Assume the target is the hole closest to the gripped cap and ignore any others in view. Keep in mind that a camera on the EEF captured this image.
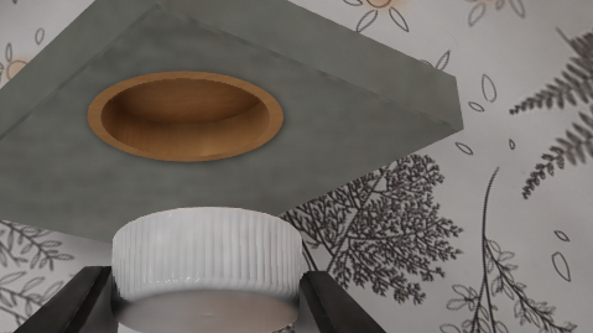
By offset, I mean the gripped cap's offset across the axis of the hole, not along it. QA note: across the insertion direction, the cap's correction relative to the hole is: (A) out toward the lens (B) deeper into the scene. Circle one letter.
B
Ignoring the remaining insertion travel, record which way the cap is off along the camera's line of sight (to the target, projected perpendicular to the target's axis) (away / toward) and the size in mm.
Toward, 8.4 mm
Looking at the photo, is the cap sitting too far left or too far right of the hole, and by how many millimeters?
Too far right, 4.2 mm
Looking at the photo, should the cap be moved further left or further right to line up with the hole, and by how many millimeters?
Further left, 4.2 mm
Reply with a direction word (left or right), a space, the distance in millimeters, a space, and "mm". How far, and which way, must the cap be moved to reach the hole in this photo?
left 4.2 mm
